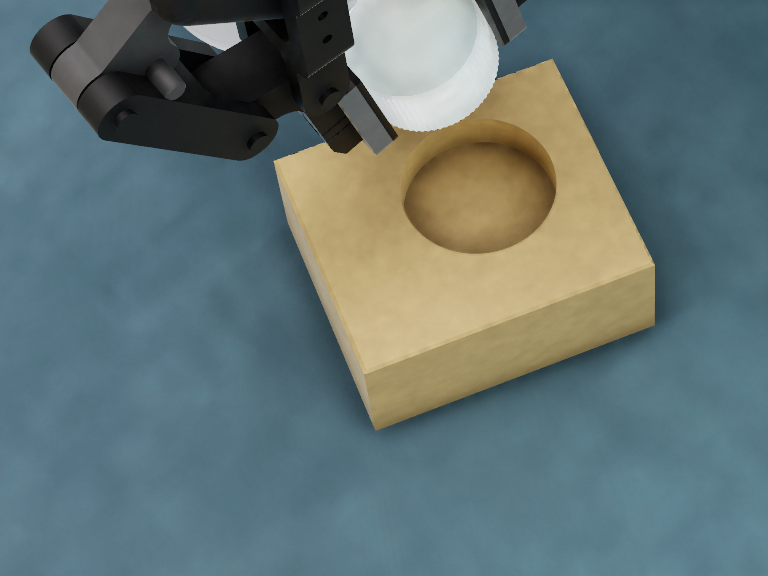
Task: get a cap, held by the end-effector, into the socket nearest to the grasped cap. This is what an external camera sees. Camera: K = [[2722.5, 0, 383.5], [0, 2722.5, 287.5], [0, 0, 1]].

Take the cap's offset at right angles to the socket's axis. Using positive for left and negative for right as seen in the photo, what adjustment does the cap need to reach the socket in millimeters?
-7.9 mm

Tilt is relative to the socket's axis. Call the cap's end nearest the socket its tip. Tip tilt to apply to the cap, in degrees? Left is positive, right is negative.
+11.2°

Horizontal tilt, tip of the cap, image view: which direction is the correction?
Left

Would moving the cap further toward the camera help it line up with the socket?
Yes

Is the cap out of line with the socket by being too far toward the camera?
No

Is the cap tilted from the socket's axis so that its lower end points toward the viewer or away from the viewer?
away

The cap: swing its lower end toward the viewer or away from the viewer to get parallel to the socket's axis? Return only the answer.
toward

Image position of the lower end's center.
(429, 66)

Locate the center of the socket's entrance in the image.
(477, 185)

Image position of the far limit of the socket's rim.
(470, 119)

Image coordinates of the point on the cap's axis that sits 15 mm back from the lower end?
(412, 37)

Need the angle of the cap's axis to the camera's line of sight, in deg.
29.7°

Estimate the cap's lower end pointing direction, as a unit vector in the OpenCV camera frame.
[0.27, 0.35, 0.90]

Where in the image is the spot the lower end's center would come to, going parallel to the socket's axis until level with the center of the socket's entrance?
(438, 138)

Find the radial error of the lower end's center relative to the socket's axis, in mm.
16.2 mm
